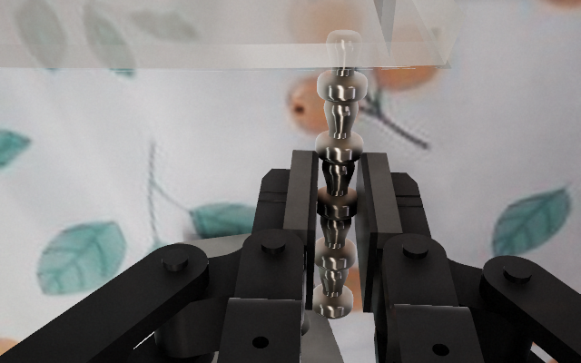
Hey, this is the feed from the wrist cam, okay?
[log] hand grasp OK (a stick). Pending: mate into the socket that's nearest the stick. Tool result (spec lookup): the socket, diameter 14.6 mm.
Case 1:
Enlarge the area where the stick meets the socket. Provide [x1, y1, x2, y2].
[170, 93, 440, 363]
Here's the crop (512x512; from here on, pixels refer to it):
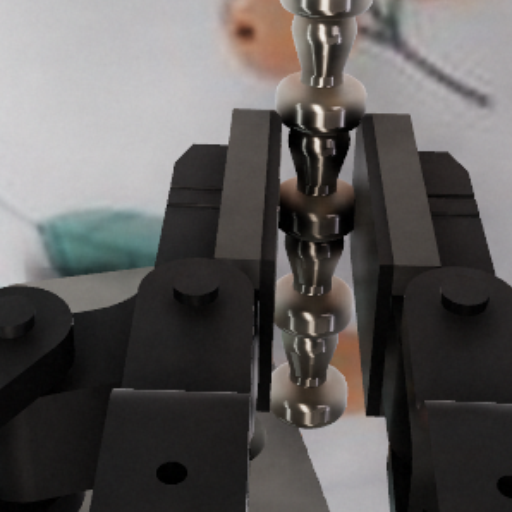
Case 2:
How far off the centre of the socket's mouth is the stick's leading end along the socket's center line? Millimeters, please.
7.1 mm
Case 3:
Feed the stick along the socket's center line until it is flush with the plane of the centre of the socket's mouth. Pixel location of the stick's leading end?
[305, 445]
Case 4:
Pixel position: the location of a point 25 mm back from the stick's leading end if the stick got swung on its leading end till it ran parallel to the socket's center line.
[308, 270]
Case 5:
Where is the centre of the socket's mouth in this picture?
[219, 436]
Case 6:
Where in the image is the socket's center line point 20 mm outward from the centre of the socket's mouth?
[216, 332]
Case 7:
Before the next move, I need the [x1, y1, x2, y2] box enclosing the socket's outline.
[172, 405, 266, 469]
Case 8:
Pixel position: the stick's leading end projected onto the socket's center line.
[218, 400]
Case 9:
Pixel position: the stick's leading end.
[306, 408]
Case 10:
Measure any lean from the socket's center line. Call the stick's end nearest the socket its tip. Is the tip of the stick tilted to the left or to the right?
The tip is tilted to the left.
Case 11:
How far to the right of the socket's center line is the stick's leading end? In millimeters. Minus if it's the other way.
13.3
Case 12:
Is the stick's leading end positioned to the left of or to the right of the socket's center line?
right
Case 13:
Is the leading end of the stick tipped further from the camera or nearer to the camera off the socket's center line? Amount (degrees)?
nearer, 3 deg
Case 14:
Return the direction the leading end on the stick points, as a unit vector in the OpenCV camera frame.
[-0.01, 0.90, 0.44]
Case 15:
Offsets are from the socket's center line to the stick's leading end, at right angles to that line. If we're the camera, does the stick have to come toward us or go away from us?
away from us
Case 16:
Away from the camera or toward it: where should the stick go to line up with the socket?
Away from it
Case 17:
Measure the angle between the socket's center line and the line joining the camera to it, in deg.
49 deg
